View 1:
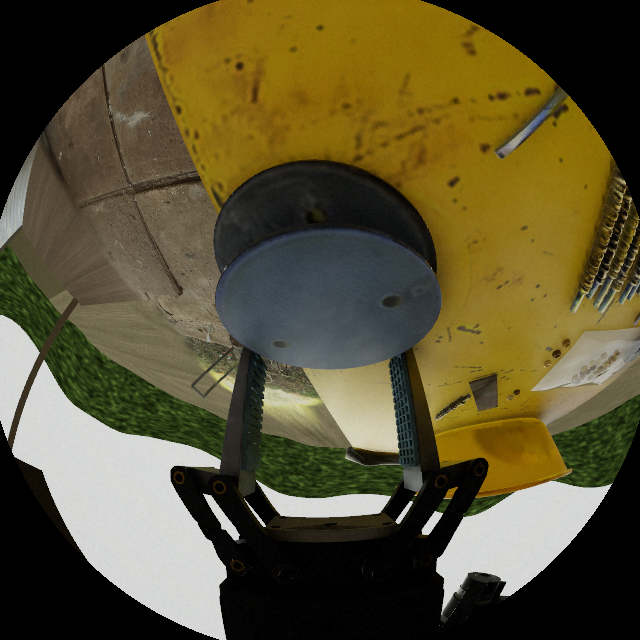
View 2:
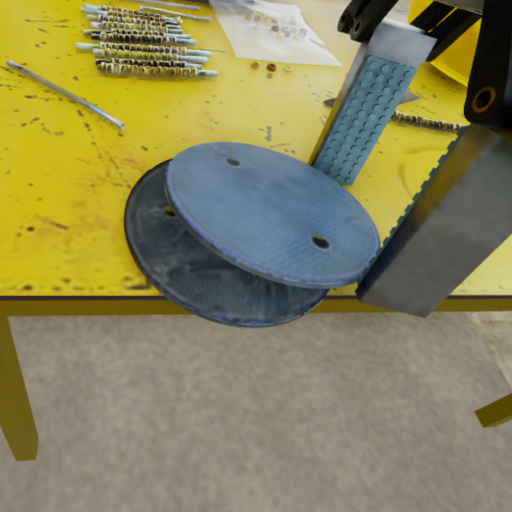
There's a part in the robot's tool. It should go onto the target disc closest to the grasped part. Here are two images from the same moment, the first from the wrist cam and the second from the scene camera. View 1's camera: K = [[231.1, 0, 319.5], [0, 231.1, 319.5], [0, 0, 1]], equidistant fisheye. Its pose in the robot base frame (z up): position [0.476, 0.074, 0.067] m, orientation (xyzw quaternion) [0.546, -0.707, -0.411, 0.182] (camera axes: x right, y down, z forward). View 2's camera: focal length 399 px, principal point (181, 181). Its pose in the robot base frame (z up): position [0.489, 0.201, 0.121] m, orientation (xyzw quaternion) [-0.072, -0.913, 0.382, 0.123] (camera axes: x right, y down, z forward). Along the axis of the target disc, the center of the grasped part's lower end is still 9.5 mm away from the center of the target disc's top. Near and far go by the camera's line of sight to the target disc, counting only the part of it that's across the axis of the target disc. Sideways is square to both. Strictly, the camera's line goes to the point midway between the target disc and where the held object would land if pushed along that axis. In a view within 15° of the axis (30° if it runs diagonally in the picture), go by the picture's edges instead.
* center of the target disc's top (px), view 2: (232, 222)
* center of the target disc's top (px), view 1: (317, 278)
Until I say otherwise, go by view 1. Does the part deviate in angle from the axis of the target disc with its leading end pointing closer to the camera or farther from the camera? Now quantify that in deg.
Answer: 1 degree closer
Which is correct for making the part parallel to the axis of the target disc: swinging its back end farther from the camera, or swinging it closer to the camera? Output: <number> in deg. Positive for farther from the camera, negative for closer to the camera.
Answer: -1
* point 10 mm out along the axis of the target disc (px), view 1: (311, 297)
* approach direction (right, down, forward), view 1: [0.19, -0.78, 0.60]
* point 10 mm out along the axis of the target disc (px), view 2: (239, 205)
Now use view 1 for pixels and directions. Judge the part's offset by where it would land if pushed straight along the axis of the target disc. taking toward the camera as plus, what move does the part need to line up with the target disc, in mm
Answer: +12 mm
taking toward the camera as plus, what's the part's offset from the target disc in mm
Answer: -12 mm
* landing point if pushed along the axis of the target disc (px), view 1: (332, 303)
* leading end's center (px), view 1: (328, 321)
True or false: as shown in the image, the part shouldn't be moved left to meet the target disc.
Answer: False
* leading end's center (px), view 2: (270, 202)
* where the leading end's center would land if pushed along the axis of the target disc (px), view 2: (263, 217)
